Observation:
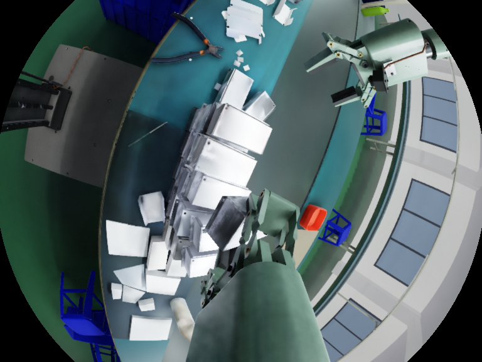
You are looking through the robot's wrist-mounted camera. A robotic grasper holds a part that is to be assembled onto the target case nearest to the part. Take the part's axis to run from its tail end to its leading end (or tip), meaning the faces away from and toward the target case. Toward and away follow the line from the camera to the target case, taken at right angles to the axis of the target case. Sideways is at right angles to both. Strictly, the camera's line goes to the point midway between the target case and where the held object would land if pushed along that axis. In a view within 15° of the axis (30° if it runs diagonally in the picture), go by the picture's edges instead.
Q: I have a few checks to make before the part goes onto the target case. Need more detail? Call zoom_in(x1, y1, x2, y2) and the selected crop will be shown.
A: zoom_in(180, 90, 360, 270)
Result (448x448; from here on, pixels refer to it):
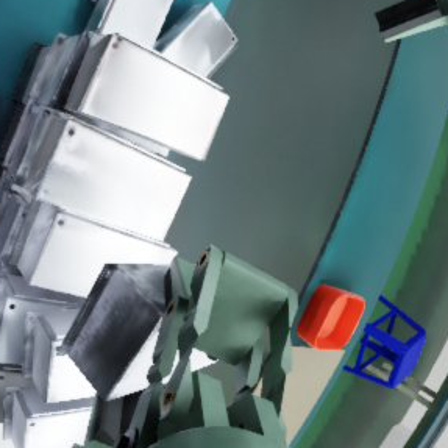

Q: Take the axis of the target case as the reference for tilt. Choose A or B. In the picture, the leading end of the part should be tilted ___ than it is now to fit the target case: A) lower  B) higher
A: A

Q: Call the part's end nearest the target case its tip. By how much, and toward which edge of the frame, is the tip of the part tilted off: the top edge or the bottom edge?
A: 2° toward the top edge

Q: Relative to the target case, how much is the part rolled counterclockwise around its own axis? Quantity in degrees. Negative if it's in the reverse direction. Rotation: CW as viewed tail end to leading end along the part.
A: +4

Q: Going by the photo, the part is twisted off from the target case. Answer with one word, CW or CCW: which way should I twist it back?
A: CW

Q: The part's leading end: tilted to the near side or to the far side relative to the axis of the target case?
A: Near side

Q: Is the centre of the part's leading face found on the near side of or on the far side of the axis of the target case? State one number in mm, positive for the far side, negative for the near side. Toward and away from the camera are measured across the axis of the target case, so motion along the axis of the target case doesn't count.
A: -10

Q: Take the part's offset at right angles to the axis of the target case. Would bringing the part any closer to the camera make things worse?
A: Yes

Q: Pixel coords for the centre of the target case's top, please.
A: x=108, y=268

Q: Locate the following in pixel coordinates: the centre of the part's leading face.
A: x=155, y=305

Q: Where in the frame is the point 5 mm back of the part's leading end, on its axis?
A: x=161, y=311

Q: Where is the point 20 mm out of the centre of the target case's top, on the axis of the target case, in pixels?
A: x=121, y=280

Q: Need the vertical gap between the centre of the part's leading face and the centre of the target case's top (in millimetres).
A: 68 mm

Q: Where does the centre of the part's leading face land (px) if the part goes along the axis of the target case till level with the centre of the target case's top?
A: x=102, y=256
